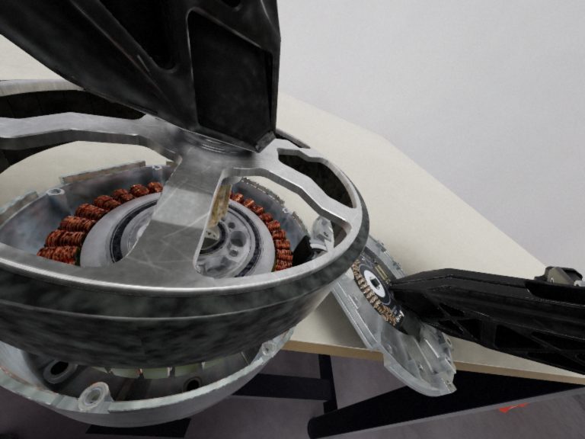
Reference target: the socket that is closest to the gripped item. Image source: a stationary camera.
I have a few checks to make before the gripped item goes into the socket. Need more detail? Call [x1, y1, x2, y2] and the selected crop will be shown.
[110, 120, 290, 300]
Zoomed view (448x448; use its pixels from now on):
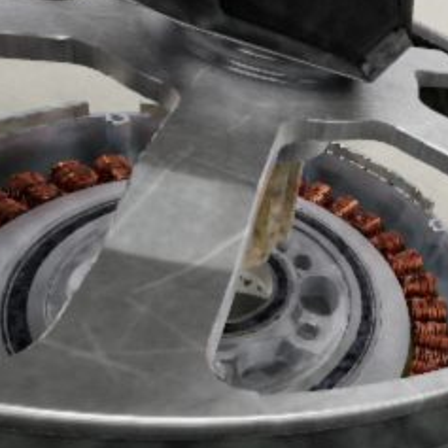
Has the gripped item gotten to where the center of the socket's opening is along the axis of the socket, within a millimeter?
no
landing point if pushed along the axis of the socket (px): [237, 300]
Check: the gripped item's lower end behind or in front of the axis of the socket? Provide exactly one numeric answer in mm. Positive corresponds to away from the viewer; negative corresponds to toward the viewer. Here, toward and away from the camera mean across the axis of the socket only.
-3.7
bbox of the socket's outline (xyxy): [159, 245, 272, 319]
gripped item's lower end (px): [244, 253]
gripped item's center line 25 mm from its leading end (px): [265, 75]
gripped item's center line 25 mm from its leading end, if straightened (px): [270, 77]
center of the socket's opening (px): [219, 280]
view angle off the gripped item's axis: 48 deg
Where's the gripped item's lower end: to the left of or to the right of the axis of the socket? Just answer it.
right
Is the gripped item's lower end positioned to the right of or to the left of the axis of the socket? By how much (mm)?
right, 2.8 mm
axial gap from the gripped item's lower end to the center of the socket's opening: 9.5 mm
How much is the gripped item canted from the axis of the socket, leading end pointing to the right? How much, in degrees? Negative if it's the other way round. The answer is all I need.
1
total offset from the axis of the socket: 4.7 mm
